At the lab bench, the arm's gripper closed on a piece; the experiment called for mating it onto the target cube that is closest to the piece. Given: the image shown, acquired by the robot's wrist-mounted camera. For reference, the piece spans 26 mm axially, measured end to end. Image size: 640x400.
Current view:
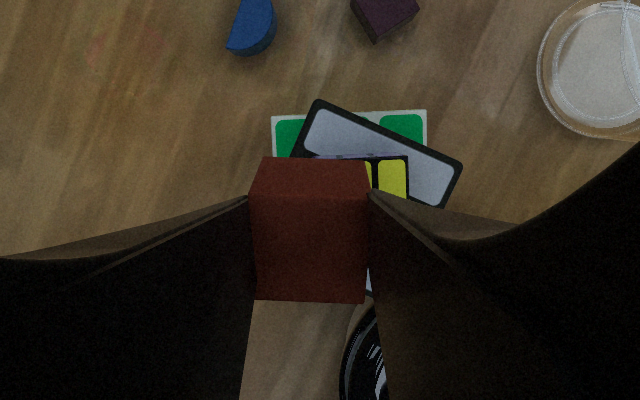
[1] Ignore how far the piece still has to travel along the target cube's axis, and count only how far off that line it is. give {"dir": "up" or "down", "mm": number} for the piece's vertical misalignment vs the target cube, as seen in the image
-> {"dir": "up", "mm": 2.7}
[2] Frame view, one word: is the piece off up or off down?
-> up
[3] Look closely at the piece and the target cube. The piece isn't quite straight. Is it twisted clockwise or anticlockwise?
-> clockwise
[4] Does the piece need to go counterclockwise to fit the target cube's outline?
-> Yes
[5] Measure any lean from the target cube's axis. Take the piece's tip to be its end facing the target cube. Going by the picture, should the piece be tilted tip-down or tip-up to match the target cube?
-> tip-down
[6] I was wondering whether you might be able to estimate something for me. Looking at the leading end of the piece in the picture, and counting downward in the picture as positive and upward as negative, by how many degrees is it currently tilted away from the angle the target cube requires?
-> -14°
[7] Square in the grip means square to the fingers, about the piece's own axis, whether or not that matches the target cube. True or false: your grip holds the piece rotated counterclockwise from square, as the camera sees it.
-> False
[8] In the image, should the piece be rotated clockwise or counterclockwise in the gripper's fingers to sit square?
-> counterclockwise
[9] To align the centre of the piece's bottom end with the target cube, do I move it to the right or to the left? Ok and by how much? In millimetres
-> Right, 12.9 mm
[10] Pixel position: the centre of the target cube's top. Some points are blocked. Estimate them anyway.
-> [359, 208]
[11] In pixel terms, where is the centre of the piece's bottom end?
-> [311, 205]
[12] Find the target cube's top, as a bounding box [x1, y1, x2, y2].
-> [305, 155, 411, 260]
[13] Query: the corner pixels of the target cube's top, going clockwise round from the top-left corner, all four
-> [305, 160], [408, 155], [411, 255], [311, 260]
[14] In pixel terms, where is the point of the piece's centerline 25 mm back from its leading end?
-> [308, 250]
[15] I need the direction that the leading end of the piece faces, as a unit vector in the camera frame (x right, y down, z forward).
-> [0.01, -0.37, 0.93]
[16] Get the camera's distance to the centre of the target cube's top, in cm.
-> 14.3 cm
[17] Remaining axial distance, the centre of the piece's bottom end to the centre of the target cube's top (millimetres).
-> Hard to tell from nearly end-on: roughly 10 to 25 mm. A look from the side would help.
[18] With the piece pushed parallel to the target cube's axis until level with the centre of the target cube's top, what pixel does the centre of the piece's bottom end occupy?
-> [313, 198]
